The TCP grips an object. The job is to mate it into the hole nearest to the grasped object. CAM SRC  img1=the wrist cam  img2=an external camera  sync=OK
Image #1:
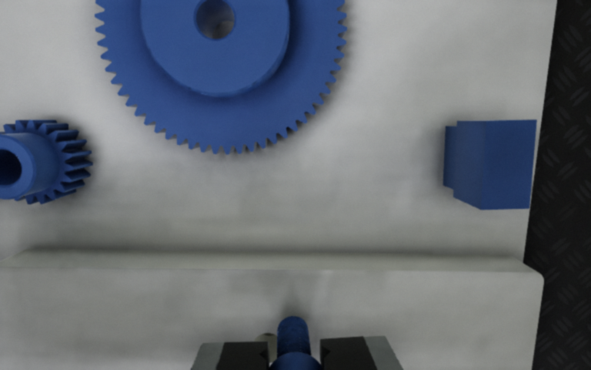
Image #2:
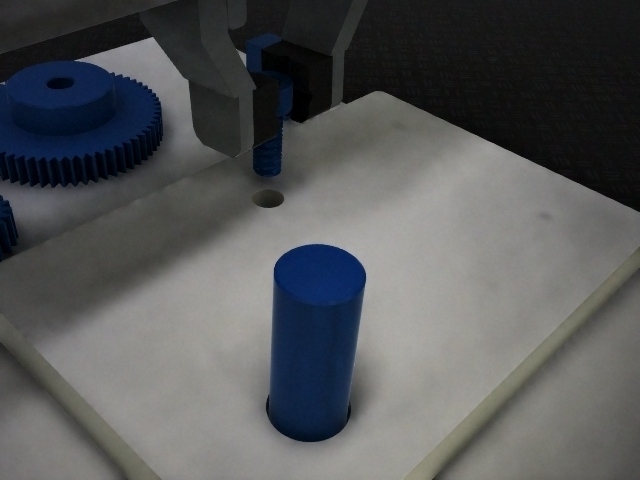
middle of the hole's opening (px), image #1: (267, 348)
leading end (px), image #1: (292, 329)
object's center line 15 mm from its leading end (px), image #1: (294, 364)
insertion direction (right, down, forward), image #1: [-0.03, -0.17, 0.99]
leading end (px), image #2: (267, 169)
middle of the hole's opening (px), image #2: (267, 198)
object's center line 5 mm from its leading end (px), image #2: (267, 154)
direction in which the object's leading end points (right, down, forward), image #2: [-0.06, 0.79, 0.61]
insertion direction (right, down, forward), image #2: [-0.07, 0.78, 0.62]
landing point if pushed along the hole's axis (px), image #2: (266, 177)
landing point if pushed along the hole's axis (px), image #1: (292, 323)
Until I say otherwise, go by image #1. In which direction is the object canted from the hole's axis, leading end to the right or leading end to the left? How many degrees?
left, 1 degree
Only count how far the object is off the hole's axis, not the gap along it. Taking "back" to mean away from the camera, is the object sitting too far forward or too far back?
too far forward
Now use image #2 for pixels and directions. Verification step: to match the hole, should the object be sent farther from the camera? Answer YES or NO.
NO
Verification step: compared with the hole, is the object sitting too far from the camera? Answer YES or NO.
YES
